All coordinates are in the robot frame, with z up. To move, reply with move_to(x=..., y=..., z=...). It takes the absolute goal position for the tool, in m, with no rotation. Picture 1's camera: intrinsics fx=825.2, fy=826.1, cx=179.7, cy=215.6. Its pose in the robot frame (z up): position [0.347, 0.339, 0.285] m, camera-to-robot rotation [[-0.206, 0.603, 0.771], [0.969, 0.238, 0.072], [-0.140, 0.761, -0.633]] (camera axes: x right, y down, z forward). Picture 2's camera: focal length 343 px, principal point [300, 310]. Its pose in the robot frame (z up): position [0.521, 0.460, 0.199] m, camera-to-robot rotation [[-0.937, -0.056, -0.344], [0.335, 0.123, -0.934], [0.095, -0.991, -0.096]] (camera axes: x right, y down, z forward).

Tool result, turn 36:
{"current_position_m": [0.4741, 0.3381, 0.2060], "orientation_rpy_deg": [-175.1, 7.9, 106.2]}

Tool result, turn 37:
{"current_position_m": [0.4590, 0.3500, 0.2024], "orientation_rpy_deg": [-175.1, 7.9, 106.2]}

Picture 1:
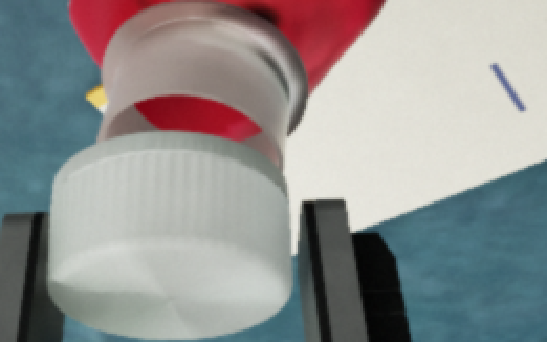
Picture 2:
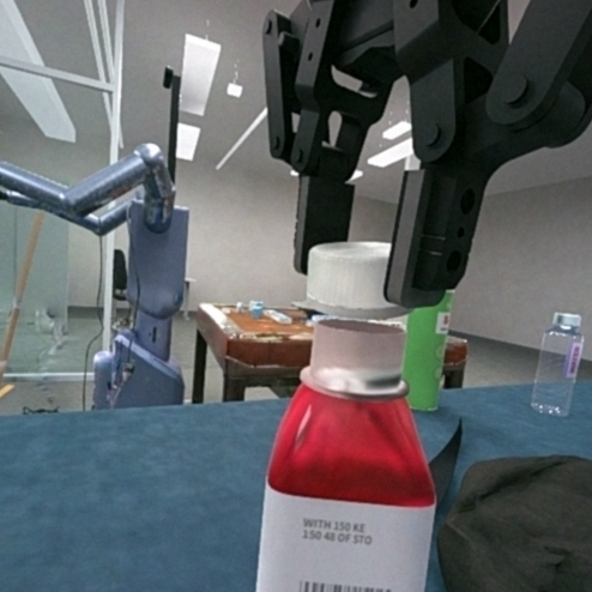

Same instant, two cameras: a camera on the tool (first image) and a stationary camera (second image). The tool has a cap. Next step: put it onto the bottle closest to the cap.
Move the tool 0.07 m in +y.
move_to(x=0.4590, y=0.4200, z=0.2024)
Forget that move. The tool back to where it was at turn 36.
move_to(x=0.4741, y=0.3381, z=0.2060)
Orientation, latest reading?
[-175.1, 7.9, 106.2]
